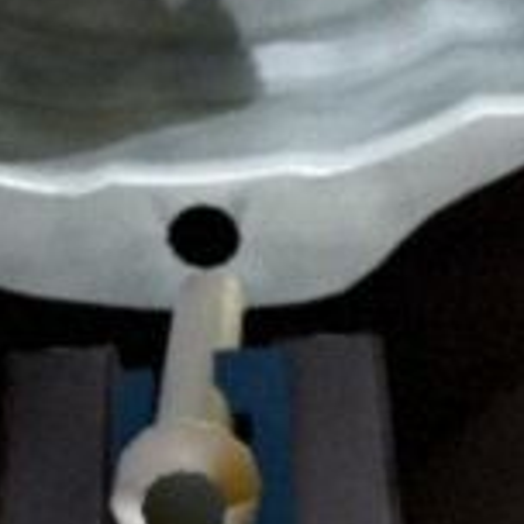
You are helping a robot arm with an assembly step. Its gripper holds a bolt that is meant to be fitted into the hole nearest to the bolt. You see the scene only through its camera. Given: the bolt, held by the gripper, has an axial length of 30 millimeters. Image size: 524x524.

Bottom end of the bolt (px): (209, 296)
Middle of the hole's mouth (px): (203, 239)
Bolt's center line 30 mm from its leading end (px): (184, 508)
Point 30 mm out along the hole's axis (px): (171, 421)
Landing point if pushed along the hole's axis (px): (211, 286)
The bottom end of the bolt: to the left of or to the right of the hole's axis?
Right
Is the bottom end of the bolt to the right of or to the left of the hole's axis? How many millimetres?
Right, 1 mm
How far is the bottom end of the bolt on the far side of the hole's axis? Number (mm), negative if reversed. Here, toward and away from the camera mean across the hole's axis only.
3
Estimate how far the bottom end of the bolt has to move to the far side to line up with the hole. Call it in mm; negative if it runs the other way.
-3
